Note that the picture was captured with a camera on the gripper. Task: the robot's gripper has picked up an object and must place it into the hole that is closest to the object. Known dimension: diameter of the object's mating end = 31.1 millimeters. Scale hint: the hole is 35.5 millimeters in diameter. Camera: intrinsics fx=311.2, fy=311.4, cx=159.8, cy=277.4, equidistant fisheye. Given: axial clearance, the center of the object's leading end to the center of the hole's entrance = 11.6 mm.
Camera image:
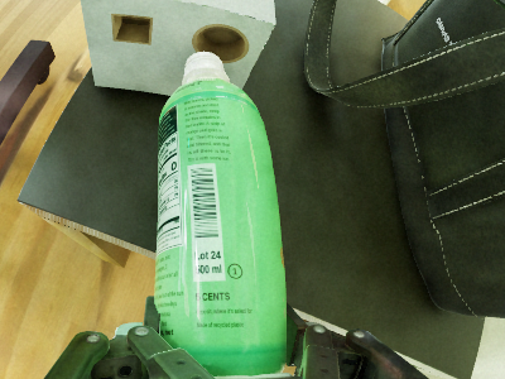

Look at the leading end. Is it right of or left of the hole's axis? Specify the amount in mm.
10.2 mm left

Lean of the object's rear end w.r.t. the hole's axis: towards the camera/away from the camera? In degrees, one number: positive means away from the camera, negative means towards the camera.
-6

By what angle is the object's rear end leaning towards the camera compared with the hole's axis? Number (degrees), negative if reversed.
6

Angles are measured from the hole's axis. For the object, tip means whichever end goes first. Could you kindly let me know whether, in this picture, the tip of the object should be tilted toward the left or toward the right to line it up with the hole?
The tip should be tilted toward the right.

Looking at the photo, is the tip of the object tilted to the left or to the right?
To the left.

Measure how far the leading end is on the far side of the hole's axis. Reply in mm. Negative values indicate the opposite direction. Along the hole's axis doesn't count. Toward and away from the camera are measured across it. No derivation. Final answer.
12.0

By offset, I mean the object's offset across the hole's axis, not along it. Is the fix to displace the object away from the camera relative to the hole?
No
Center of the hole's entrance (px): [220, 44]
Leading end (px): [203, 63]
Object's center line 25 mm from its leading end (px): [206, 86]
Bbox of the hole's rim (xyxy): [195, 26, 245, 60]
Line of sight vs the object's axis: 41°
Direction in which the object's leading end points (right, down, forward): [0.01, -0.98, 0.17]
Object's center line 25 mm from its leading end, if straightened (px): [200, 88]
